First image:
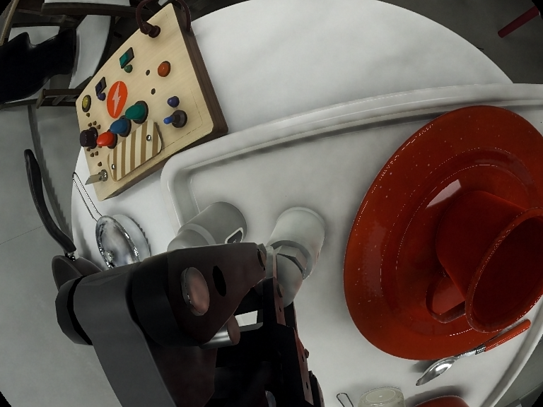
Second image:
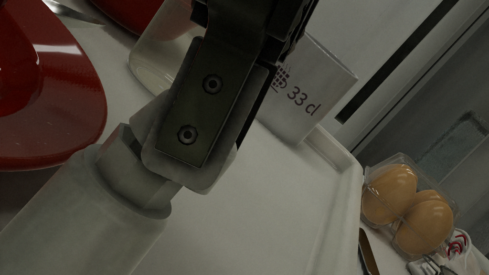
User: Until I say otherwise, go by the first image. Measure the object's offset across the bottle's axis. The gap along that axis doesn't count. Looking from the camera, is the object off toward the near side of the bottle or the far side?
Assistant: Far side

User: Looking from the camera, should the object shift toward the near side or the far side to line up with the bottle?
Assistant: Near side

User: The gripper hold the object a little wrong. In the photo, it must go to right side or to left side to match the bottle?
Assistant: Right side

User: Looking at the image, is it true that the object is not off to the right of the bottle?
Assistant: Yes

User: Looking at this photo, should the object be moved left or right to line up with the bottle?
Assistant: It should be moved right.

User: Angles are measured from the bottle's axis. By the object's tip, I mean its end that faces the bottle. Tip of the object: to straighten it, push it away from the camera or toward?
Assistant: Away

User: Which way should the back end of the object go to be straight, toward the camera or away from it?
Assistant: Toward the camera, by 6°.
